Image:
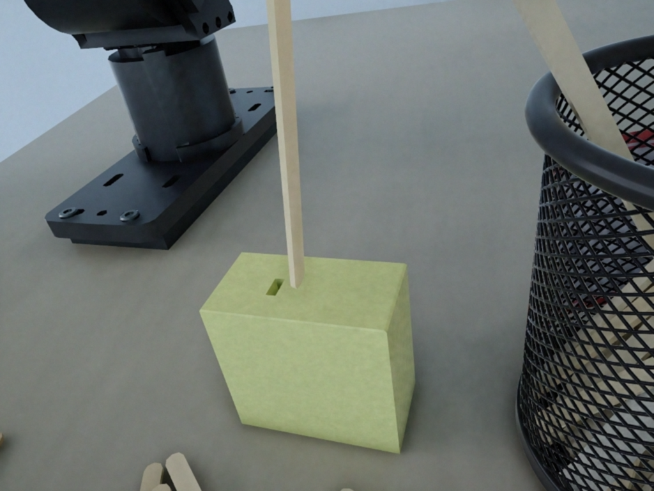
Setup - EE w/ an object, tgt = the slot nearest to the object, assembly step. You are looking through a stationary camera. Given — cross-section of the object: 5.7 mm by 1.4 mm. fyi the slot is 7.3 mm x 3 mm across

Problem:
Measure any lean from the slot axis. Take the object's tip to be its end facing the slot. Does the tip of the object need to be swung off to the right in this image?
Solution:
Yes.
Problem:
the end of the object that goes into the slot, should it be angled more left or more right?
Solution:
right
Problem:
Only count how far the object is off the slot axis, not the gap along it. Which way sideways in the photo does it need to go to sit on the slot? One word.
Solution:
left
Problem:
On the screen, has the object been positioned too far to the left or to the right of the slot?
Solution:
It has been positioned too far to the right.
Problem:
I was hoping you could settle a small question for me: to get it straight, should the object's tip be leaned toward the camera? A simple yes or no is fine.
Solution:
Yes
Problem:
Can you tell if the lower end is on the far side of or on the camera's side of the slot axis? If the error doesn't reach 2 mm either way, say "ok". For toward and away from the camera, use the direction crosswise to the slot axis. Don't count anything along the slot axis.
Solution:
camera's side
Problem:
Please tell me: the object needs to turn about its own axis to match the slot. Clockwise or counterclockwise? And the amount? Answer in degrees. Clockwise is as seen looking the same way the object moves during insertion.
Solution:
6 degrees counterclockwise
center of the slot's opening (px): [275, 286]
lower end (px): [298, 284]
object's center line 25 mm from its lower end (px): [293, 213]
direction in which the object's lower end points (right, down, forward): [0.00, 0.70, 0.72]
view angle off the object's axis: 40 degrees
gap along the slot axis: 0.0052 m
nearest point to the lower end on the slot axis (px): [271, 272]
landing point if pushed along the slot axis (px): [301, 299]
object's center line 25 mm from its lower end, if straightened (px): [279, 201]
